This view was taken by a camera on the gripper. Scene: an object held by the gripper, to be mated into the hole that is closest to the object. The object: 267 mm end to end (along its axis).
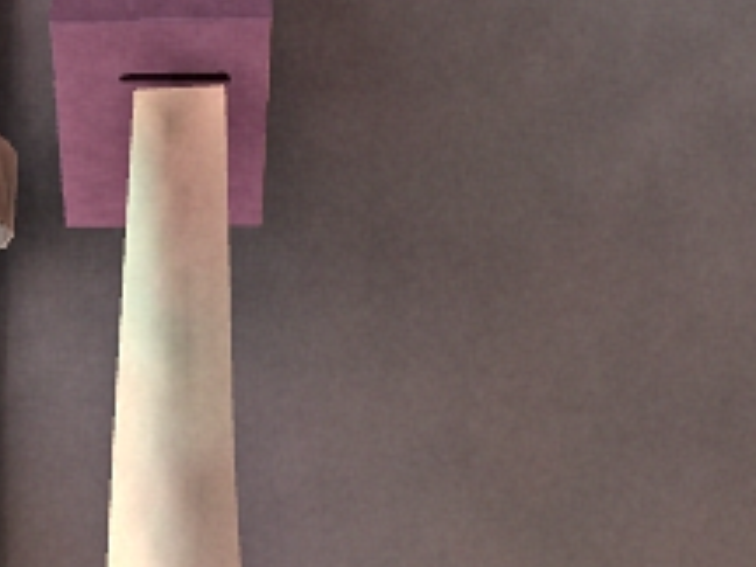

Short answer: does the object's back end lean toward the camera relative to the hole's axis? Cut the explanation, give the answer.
No
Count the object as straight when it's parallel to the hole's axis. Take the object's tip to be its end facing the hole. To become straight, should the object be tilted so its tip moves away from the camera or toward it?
It should be tilted so its tip moves away from the camera.
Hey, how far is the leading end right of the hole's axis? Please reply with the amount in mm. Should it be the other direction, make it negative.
0.7
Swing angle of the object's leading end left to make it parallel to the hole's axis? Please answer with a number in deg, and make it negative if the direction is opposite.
0
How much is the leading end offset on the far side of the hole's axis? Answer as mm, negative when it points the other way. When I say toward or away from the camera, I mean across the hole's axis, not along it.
-1.5
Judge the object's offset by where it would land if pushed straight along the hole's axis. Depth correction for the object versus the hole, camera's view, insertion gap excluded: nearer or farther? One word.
farther
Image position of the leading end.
(179, 88)
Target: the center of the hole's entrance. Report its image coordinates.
(174, 77)
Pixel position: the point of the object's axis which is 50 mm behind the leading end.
(177, 419)
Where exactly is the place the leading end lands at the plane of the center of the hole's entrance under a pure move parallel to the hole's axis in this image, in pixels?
(179, 68)
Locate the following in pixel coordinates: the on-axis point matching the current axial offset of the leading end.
(174, 96)
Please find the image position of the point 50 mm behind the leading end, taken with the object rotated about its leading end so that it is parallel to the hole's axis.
(175, 399)
